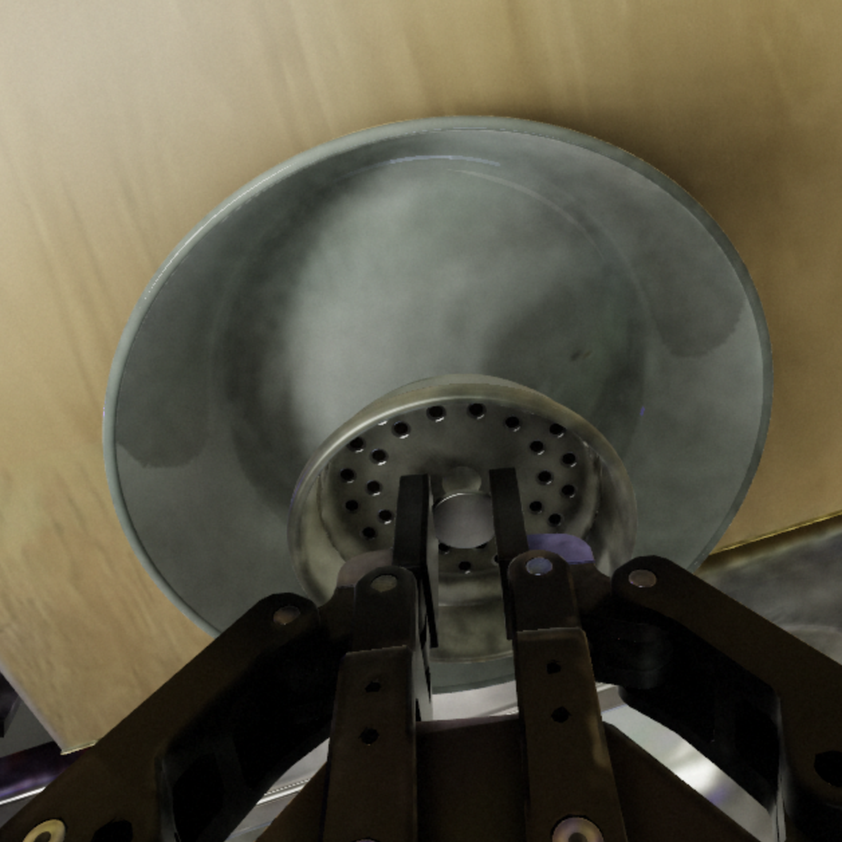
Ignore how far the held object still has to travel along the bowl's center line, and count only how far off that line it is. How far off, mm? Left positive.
2.2 mm
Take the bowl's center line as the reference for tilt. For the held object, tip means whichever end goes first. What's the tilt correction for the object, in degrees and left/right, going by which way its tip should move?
7° left
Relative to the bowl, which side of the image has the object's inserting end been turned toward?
Right
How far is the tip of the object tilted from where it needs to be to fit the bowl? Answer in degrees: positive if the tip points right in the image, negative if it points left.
+7°
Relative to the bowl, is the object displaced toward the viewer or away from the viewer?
Away from the viewer
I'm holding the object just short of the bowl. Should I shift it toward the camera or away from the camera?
I should shift it toward the camera.
